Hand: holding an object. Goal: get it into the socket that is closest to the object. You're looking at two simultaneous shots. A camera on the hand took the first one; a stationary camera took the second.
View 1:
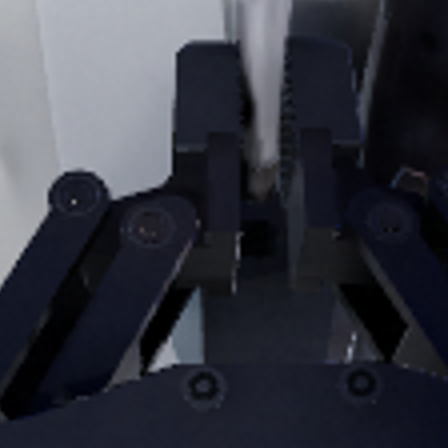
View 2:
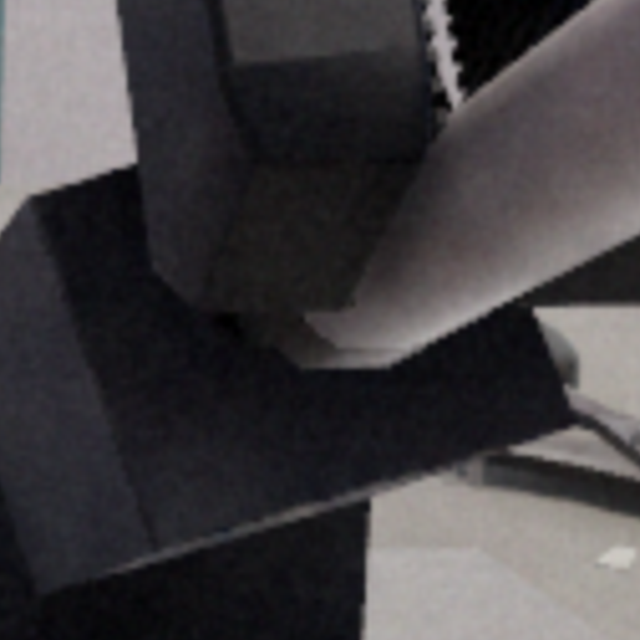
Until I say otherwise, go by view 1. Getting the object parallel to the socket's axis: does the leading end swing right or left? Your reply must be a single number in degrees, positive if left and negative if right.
0

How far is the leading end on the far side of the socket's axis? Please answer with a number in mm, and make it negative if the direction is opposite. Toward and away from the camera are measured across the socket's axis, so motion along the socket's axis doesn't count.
3.0

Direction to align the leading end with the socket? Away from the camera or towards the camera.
Towards
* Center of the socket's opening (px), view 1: [255, 238]
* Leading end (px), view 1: [254, 190]
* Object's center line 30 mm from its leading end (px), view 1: [260, 30]
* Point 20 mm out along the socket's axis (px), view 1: [259, 143]
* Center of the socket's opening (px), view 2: [283, 274]
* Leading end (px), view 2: [330, 304]
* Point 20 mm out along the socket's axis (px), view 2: [394, 194]
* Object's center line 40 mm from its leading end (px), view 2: [633, 114]
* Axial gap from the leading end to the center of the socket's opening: 7.6 mm
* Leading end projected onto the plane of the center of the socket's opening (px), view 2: [291, 329]
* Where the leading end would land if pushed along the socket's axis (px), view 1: [252, 224]

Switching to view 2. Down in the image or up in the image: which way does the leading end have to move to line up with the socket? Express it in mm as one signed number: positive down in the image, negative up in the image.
-3.0

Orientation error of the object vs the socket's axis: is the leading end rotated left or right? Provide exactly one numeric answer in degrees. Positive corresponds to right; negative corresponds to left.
0
